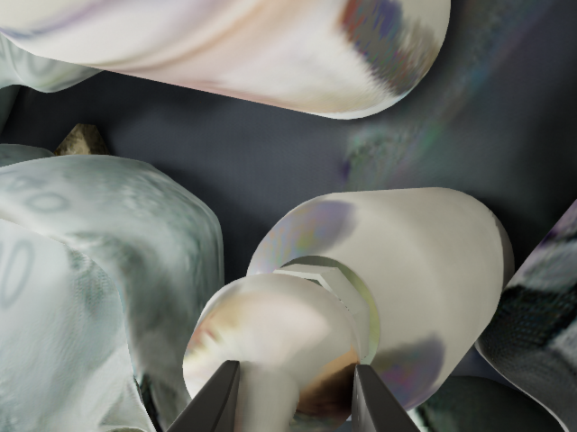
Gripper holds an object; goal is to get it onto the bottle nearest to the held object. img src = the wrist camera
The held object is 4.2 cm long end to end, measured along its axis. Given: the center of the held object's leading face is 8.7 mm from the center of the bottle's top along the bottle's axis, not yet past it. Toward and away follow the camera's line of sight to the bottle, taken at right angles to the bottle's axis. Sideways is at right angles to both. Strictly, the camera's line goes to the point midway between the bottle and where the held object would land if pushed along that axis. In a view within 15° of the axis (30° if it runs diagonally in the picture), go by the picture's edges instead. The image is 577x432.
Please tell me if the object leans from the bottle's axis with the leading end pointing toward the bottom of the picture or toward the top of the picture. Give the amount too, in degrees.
Up, 29.5 deg
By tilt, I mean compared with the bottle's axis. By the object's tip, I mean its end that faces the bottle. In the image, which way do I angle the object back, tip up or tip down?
Tip down
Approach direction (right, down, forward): [0.50, -0.07, 0.87]
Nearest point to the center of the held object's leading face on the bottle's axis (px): (278, 341)
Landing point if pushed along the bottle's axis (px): (297, 331)
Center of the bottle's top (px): (296, 331)
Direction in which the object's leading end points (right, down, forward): [0.12, -0.43, 0.90]
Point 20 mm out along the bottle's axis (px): (250, 356)
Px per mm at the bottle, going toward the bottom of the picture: 4.2
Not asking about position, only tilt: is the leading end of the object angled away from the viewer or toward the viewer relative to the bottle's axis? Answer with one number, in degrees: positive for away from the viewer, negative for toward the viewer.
7.8
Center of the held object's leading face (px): (278, 340)
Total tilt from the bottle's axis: 30.4 deg
